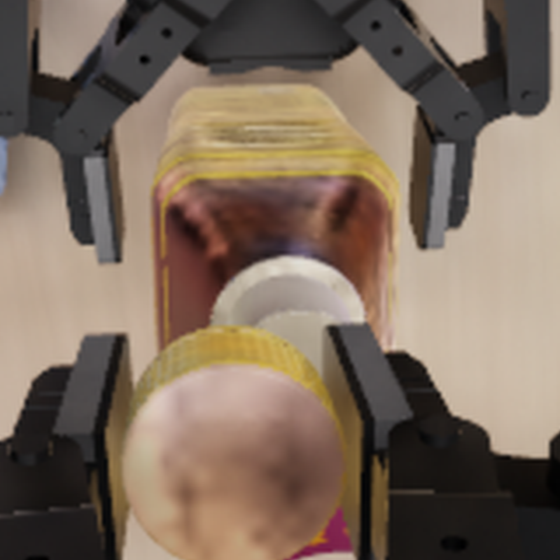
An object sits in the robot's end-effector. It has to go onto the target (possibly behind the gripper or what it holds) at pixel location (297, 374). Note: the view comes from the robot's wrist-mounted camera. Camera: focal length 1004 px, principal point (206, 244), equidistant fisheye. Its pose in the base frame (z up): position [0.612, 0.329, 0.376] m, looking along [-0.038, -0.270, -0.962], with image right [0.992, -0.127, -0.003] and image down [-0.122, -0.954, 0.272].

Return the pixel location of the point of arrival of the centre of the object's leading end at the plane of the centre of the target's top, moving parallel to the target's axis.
(227, 363)
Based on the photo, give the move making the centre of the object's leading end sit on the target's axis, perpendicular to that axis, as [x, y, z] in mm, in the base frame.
[12.2, -3.9, 0.0]
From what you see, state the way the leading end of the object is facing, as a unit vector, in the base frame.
[-0.03, -0.16, -0.99]
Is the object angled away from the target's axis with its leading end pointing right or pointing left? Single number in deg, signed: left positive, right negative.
2
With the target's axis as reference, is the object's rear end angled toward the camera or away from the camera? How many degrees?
toward, 9°
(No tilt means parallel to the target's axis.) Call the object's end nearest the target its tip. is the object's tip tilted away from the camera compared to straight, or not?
yes
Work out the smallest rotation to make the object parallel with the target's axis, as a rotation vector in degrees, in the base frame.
[9, -2, 0]
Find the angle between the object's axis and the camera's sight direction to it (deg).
17°
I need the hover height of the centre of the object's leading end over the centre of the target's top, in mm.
25 mm
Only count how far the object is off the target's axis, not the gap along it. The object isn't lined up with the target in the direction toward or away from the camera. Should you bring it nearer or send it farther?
Farther
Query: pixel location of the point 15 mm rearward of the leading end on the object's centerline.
(233, 454)
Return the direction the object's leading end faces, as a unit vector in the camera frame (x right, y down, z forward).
[0.00, -0.12, 0.99]
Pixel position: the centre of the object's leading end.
(230, 424)
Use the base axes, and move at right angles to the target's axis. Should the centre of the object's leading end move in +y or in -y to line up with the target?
-y
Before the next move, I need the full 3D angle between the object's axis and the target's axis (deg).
9°
